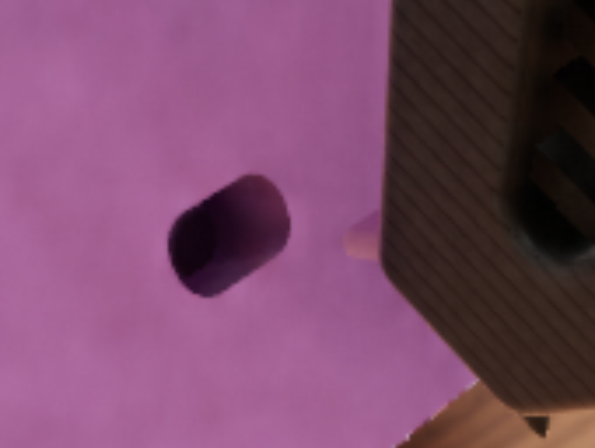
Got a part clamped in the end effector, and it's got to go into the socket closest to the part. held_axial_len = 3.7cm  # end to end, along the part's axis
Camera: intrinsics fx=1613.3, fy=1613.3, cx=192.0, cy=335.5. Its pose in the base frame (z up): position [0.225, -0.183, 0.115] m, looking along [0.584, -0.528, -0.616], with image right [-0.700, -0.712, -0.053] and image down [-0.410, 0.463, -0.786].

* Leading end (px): [378, 222]
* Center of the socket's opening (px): [230, 234]
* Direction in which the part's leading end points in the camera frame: [-0.66, -0.17, 0.73]
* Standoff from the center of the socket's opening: 15.2 mm
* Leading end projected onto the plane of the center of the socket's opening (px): [257, 243]
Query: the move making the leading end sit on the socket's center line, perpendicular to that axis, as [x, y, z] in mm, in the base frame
[0.9, 2.1, 1.6]
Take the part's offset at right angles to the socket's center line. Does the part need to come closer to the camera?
Yes.
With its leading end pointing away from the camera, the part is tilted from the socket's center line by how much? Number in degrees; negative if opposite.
-5
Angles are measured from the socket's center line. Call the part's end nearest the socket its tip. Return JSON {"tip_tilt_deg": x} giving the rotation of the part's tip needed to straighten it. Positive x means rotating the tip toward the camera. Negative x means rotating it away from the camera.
{"tip_tilt_deg": -5}
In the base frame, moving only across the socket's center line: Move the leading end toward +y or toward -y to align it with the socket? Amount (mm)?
+y, 2.1 mm
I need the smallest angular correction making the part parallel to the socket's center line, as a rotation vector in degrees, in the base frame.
[0, 15, 0]
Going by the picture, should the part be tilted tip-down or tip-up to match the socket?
tip-down
